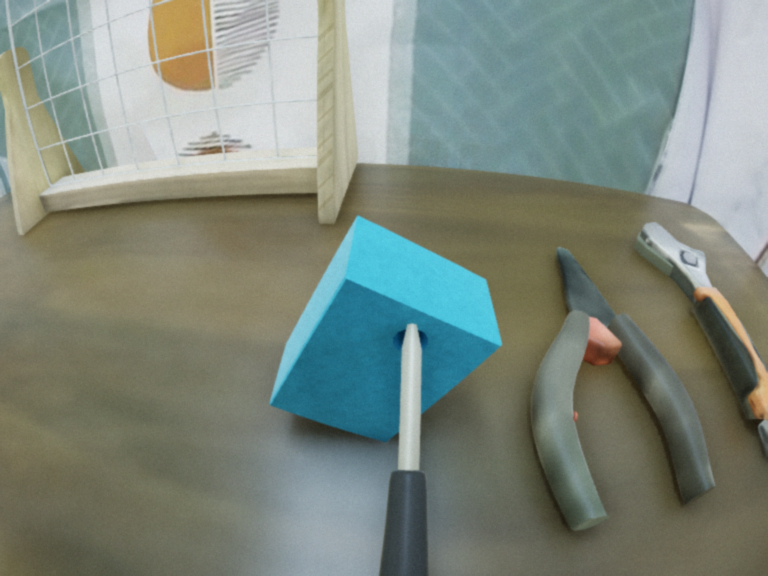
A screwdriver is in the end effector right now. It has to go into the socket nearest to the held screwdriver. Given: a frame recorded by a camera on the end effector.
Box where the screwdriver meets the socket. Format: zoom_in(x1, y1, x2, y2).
zoom_in(310, 220, 520, 430)
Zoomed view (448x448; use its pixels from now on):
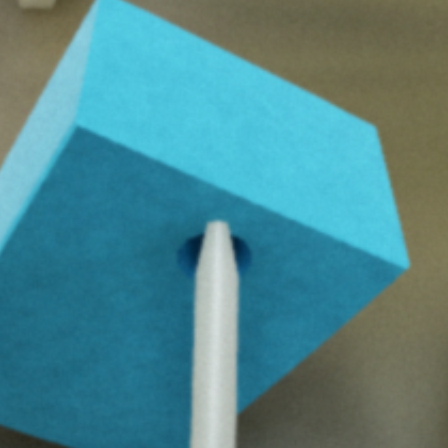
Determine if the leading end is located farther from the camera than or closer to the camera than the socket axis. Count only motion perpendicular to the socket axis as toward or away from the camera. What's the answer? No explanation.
closer
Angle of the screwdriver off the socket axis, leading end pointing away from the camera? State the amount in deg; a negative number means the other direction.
-26
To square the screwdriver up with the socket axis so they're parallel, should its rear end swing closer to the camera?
yes
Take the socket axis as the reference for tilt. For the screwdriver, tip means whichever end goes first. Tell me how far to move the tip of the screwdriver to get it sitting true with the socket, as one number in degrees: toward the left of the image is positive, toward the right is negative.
2°
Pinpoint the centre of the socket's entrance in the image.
[214, 258]
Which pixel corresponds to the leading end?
[217, 224]
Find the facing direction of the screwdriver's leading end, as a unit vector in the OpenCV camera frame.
[0.04, -0.91, 0.41]
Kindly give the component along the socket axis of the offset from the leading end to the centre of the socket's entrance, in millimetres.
0.7
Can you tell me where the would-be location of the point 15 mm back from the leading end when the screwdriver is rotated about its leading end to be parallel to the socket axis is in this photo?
[219, 330]
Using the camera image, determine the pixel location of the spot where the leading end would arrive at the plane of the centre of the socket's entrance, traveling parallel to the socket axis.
[217, 219]
